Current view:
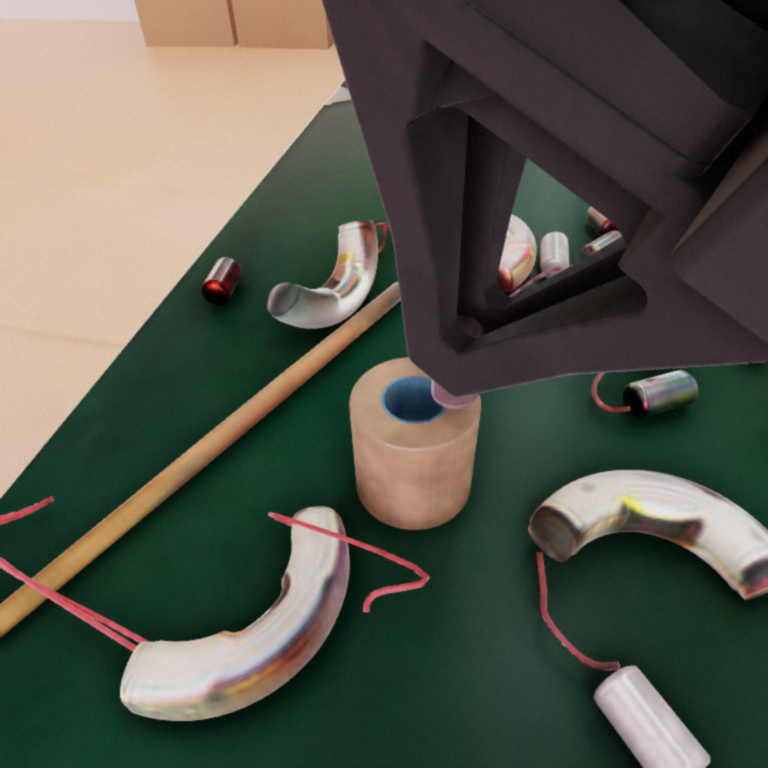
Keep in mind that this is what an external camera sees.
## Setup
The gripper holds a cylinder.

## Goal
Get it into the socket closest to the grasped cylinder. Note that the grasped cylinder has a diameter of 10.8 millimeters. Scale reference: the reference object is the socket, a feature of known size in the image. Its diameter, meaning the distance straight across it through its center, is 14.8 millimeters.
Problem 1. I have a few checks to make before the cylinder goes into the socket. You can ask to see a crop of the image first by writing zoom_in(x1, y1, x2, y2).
zoom_in(320, 270, 550, 500)
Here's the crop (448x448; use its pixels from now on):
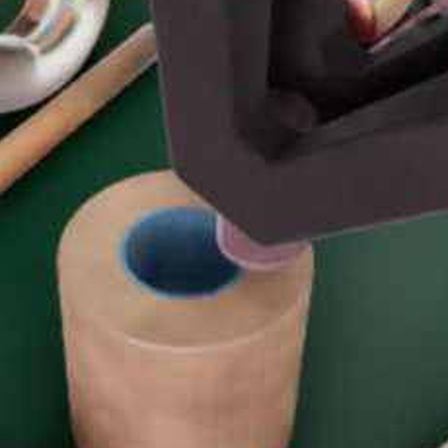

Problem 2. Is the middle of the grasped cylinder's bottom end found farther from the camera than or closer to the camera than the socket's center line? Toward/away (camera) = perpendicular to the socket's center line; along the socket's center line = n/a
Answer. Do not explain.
closer

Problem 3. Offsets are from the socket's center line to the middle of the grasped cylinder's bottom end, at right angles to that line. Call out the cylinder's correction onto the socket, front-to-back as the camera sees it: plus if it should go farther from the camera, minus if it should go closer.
+2.5 mm

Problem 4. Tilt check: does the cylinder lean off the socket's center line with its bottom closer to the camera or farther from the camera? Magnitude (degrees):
closer, 1°

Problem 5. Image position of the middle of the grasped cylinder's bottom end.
(262, 242)

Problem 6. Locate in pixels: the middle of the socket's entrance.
(184, 250)

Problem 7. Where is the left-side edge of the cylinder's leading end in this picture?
(216, 241)

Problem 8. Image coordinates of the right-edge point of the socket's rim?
(245, 254)

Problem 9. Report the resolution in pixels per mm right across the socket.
8.1

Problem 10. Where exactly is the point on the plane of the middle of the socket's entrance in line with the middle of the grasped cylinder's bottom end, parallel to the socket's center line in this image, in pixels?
(260, 269)

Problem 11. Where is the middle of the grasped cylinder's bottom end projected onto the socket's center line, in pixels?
(185, 224)
